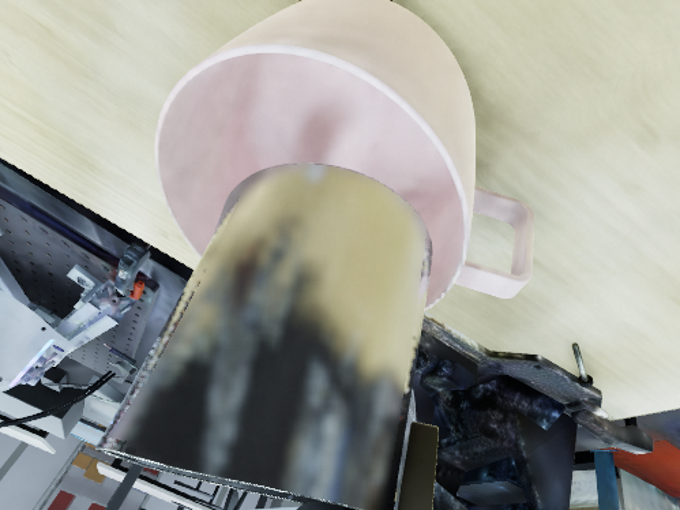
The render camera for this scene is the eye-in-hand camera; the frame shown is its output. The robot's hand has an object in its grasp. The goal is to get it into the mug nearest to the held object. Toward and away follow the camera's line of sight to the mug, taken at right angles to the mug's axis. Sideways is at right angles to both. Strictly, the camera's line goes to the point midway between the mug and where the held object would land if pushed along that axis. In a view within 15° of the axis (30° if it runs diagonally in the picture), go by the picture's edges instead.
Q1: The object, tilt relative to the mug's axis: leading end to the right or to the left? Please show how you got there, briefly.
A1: Leading end at (326, 246)
50 mm back along its center line: (295, 373)
If it were straight, that would be at (273, 358)
The difference has a component of 27.2 px to the right
At about 3.32 px/mm, that's 27.2 / 3.32 = 8.2 mm
Its back end leans asin(8.2 / 50) = 9° that way, so its leading end points to the left
So: left
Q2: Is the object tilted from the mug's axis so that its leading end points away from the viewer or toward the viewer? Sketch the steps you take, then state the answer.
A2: If it were straight, the object would be seen about 46° from end-on
It's seen about 52° from end-on
Its back end leans 52 - 46 = 6° away from the viewer, so its leading end points toward the viewer
So: toward
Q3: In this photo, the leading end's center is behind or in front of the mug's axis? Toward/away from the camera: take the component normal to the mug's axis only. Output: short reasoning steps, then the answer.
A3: Leading end at (326, 246), mug at (302, 232)
Gap along the axis ≈ 9.7 mm
Pushed straight in, it lands at (334, 229)
Its miss has a component of 17.7 px toward the viewer
Scale that way ≈ 1.89 px/mm
Offset = 17.7 / 1.89 = 9.4 mm
So: in front
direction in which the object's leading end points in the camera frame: [0.19, -0.88, 0.44]
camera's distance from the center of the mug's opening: 15.5 cm
